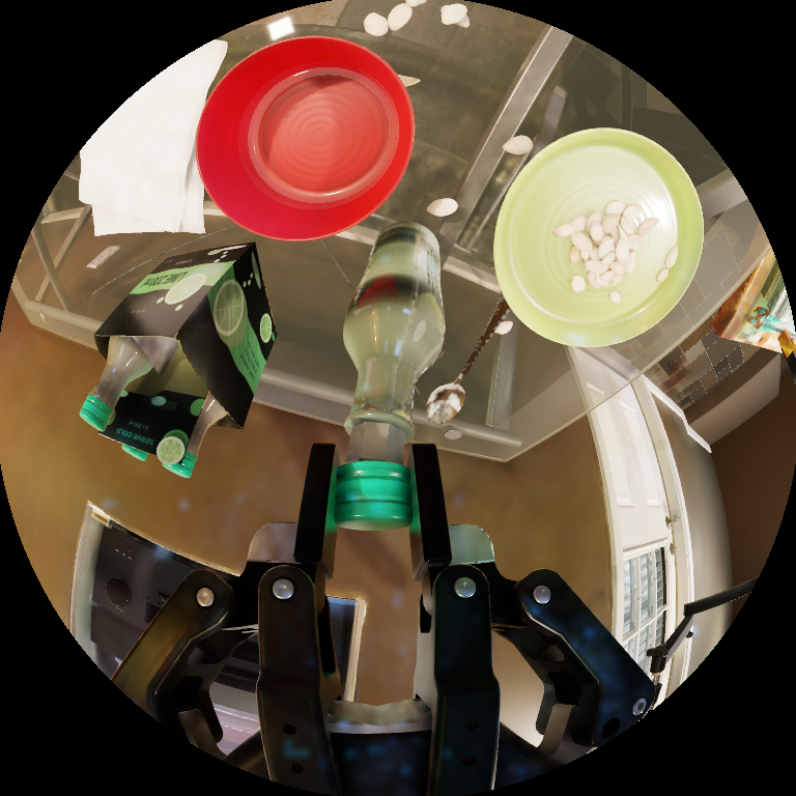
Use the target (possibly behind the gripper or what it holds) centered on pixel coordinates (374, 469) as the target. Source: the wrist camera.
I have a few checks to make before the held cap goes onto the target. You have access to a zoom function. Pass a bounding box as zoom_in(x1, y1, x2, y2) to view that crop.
zoom_in(300, 430, 450, 580)
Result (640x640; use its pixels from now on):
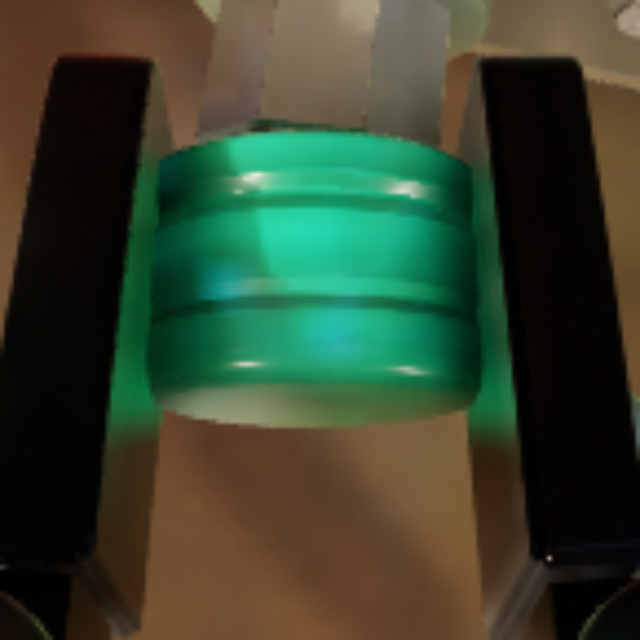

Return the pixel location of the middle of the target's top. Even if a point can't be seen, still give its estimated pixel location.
[318, 166]

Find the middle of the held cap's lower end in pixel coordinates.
[312, 189]

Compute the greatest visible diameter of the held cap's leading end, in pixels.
340 px

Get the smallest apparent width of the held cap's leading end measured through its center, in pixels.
110 px

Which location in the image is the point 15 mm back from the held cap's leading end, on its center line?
[313, 385]

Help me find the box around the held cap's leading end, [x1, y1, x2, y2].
[142, 127, 481, 237]

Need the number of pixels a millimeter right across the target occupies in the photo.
12.4

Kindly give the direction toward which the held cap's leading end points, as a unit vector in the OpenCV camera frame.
[-0.04, -0.82, 0.57]

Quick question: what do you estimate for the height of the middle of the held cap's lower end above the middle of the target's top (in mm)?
4 mm

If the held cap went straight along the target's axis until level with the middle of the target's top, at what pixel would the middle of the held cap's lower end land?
[318, 144]

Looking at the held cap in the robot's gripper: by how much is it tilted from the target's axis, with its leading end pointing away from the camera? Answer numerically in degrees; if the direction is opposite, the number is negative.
1

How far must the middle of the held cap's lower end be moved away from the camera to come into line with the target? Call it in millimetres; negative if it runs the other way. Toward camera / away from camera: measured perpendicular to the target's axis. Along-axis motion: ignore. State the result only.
5

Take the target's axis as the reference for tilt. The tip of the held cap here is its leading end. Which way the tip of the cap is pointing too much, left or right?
It points too much to the left.

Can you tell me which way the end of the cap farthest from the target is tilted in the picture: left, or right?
Right
